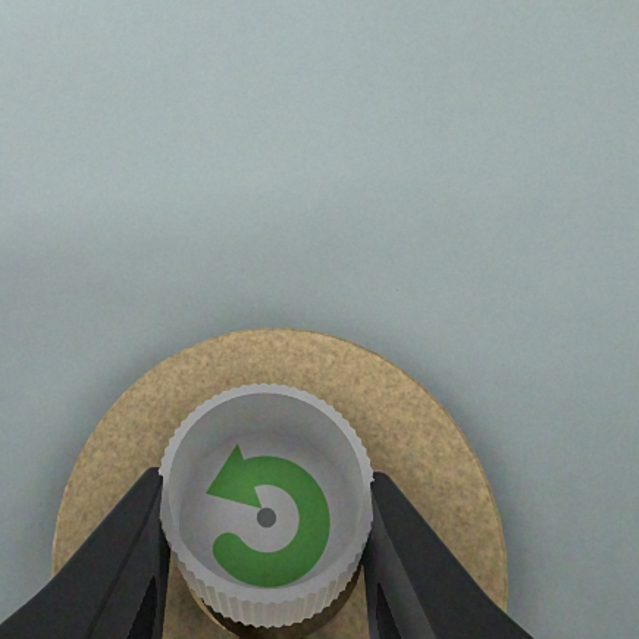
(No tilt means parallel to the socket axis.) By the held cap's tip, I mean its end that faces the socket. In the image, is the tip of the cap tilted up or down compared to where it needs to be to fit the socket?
down

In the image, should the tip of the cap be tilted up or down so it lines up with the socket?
up

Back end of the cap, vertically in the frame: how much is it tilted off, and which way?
7.1°, up

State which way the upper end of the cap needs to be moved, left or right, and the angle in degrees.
Left, 5.1 degrees

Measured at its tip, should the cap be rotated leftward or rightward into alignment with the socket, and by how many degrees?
Rightward, 5.1°

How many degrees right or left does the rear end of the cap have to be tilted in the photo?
5.1° left.
